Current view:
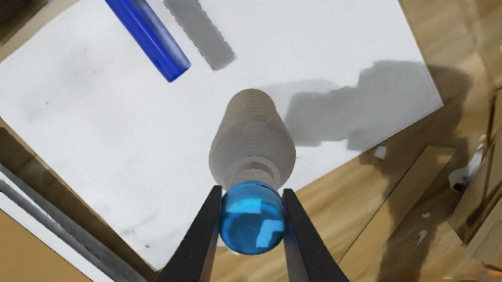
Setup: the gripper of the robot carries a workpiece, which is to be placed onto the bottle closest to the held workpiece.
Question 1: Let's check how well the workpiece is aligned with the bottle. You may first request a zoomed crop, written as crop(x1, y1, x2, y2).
crop(170, 140, 300, 270)
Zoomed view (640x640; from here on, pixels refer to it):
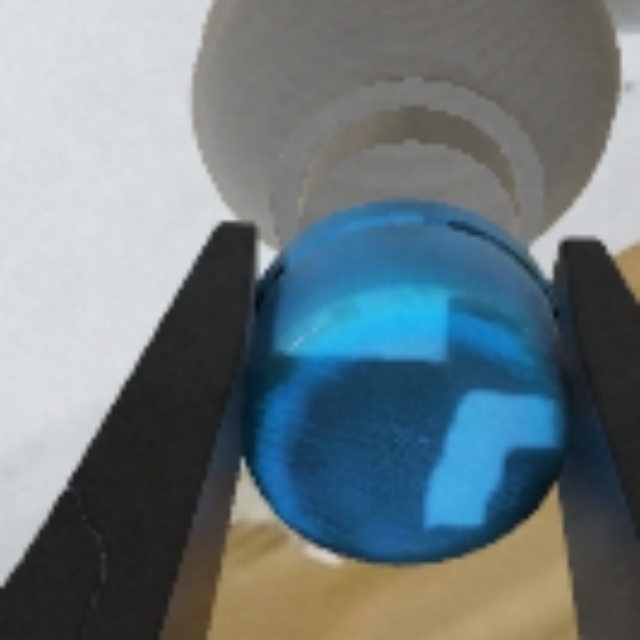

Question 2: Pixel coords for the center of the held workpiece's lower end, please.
(402, 339)

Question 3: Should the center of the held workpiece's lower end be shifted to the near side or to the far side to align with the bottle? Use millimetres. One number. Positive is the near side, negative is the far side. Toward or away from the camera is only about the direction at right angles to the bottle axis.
-2.6

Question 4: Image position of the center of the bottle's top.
(408, 242)

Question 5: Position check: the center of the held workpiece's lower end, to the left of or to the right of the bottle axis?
Left

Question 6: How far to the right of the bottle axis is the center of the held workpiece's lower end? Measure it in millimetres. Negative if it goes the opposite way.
-1.6

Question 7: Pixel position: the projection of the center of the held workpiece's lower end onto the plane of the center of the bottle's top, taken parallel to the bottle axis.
(393, 224)

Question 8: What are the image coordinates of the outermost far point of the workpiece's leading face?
(414, 468)

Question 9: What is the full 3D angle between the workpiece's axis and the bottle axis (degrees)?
1°

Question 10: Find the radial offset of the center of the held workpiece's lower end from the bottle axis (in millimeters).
3.0 mm
